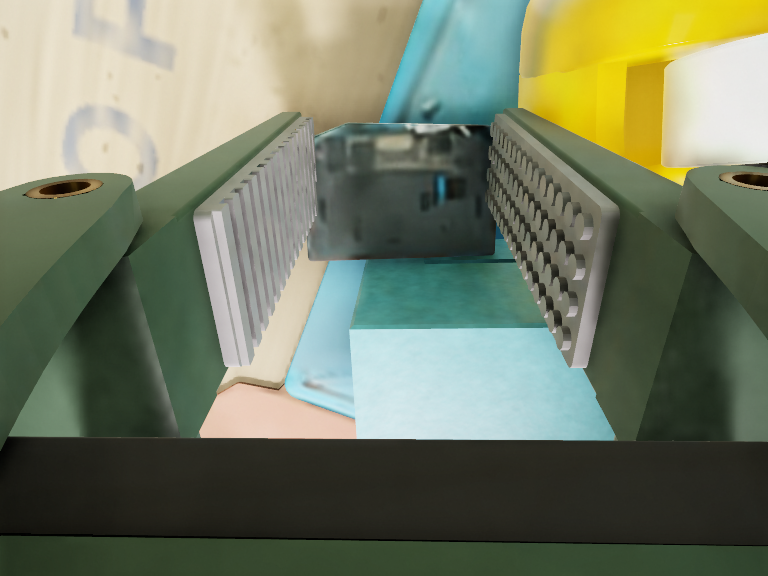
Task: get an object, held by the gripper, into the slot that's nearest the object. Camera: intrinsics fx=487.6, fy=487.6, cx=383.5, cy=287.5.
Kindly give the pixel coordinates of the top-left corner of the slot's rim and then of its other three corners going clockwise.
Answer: (423, 260), (620, 257), (624, 260), (424, 264)
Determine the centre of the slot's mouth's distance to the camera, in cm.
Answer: 12.7 cm
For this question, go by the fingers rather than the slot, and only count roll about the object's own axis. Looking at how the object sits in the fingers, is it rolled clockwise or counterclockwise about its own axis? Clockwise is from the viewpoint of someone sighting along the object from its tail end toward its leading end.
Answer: counterclockwise
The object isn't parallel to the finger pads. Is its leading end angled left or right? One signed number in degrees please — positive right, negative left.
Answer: 1
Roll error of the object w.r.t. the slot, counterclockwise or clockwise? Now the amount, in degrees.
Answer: counterclockwise, 8 degrees
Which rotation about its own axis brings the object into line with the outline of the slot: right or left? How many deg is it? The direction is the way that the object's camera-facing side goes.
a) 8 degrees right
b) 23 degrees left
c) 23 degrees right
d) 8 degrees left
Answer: d
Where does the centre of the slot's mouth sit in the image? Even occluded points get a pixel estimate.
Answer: (522, 260)
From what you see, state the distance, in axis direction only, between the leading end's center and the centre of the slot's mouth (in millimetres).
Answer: 0.5 mm
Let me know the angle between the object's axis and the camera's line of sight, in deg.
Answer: 77 degrees
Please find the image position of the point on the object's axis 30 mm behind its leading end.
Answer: (400, 136)
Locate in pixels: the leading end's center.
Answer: (402, 258)
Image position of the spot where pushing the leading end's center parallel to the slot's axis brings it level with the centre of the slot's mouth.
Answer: (402, 260)
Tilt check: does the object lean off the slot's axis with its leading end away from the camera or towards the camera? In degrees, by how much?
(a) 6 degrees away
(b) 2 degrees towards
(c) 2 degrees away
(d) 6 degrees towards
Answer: d
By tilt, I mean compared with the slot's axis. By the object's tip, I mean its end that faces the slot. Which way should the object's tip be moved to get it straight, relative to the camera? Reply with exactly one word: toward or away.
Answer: away
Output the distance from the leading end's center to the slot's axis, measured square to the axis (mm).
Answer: 30.0 mm
